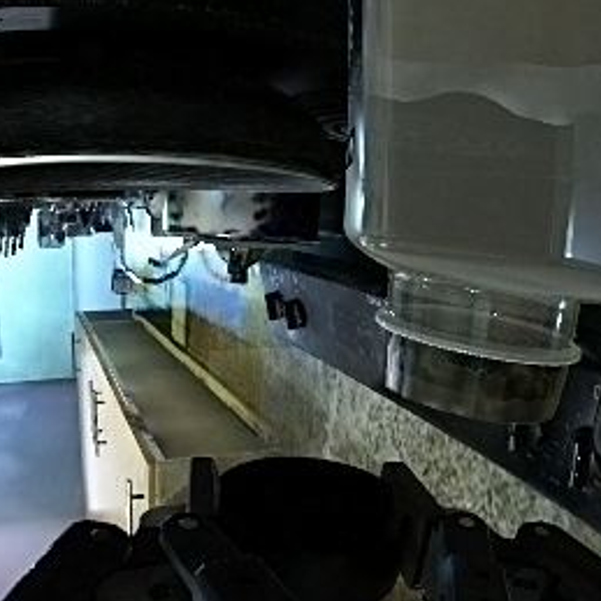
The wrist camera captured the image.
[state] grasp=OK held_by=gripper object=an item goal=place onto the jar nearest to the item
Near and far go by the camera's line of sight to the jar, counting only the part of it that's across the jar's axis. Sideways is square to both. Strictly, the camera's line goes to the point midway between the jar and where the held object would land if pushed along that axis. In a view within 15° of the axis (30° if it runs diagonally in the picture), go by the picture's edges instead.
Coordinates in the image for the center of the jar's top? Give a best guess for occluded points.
(469, 390)
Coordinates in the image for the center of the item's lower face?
(312, 497)
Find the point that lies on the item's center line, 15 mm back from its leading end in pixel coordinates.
(305, 545)
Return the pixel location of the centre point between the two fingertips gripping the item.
(297, 488)
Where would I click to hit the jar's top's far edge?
(463, 368)
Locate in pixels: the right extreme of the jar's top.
(553, 406)
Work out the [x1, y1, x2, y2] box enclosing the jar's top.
[382, 364, 554, 424]
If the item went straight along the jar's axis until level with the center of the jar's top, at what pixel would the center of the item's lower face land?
(325, 386)
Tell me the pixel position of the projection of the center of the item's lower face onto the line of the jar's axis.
(447, 493)
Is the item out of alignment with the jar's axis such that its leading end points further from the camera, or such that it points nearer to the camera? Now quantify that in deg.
Further, 1°
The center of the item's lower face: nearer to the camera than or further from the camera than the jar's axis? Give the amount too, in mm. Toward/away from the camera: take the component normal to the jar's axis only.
Nearer, 18 mm
